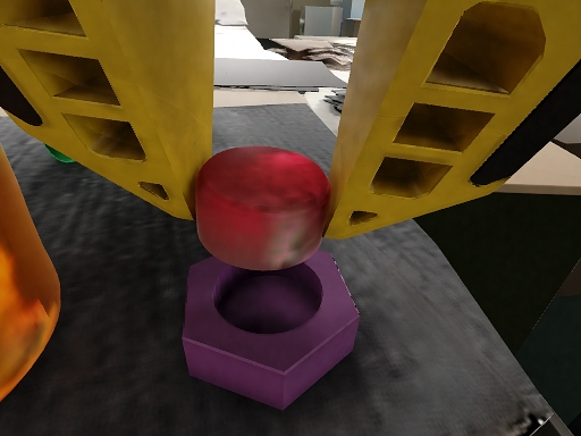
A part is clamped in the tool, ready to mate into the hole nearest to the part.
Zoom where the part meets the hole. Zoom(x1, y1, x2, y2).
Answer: zoom(110, 116, 430, 436)
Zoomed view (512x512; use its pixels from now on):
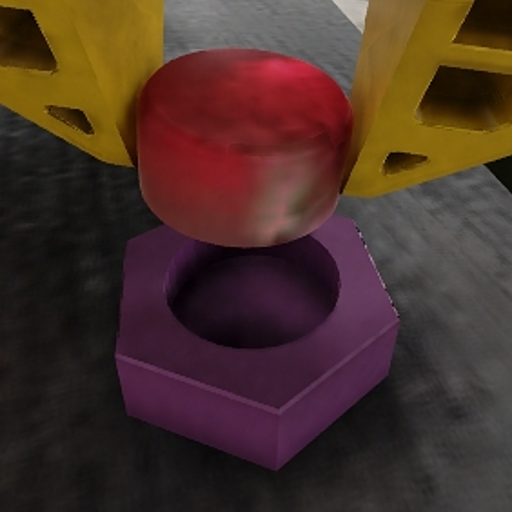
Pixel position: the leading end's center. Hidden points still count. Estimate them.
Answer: [241, 181]
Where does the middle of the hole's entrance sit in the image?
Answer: [253, 275]
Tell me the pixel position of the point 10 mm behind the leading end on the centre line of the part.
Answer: [246, 130]
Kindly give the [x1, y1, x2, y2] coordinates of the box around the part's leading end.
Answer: [140, 128, 338, 253]
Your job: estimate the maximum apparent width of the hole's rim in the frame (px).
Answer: 177 px
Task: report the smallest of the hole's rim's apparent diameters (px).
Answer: 128 px
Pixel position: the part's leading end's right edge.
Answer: [337, 187]
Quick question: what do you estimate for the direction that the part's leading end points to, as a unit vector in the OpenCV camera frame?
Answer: [-0.13, 0.80, 0.58]
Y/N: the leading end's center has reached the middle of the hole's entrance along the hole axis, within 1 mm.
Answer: No
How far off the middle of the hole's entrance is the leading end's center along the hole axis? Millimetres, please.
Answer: 25 mm
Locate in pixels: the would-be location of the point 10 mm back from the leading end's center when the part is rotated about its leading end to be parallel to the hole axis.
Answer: [241, 128]
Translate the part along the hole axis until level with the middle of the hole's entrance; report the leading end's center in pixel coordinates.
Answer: [242, 288]
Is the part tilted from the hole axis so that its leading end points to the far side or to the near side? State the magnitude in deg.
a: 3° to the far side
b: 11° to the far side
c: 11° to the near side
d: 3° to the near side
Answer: a
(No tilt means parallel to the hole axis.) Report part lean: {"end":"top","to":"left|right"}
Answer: {"end":"top","to":"right"}
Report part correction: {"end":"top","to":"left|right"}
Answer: {"end":"top","to":"left"}
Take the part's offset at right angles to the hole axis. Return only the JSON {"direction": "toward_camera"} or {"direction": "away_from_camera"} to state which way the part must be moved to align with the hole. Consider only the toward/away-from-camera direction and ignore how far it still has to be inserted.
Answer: {"direction": "away_from_camera"}
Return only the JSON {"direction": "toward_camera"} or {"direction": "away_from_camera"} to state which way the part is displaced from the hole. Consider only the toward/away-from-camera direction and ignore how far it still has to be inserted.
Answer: {"direction": "toward_camera"}
